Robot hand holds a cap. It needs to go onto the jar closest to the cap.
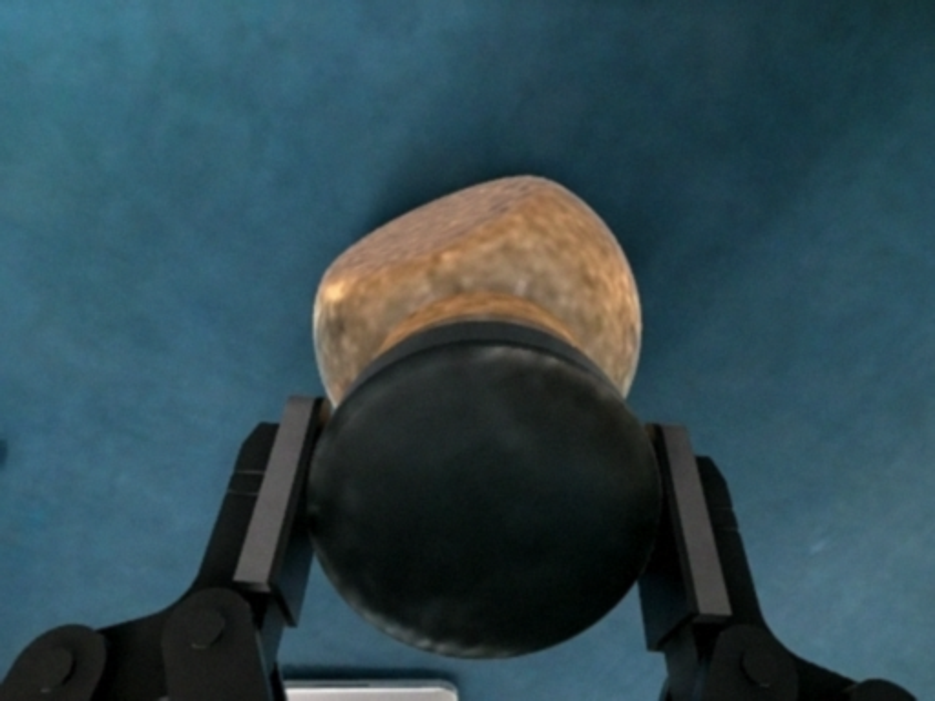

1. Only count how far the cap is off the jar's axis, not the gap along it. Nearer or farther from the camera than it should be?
farther

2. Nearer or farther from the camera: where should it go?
nearer

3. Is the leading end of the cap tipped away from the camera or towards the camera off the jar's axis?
Away

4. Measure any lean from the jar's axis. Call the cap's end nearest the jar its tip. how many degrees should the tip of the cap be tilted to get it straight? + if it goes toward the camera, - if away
+9.8°
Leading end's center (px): (481, 473)
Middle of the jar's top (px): (483, 428)
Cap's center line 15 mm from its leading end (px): (483, 512)
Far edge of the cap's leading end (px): (489, 606)
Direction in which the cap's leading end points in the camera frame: [0.00, -0.27, 0.96]
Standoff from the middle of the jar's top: 9.1 mm
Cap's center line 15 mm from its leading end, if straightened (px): (484, 524)
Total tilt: 9.8°
